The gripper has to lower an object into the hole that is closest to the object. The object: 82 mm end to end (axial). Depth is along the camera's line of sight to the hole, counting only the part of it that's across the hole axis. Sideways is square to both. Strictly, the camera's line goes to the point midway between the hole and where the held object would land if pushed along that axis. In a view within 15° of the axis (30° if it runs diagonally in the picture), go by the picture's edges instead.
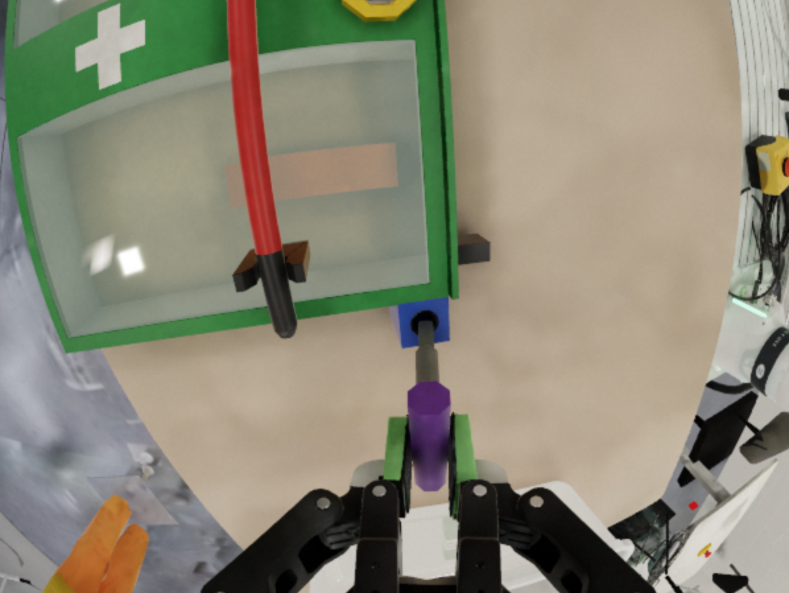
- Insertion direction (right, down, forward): [-0.21, -0.40, 0.89]
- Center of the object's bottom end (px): (425, 324)
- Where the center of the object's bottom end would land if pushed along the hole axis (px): (424, 322)
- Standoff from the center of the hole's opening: 1.9 mm
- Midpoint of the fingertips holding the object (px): (430, 429)
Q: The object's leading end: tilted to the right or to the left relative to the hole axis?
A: Right
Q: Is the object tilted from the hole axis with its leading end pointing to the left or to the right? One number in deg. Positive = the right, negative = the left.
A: 16.6
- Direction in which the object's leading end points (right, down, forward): [-0.01, -0.64, 0.77]
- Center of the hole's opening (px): (424, 323)
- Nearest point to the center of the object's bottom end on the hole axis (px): (425, 324)
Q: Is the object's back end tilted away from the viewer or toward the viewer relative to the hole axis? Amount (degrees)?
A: 10.0 degrees away
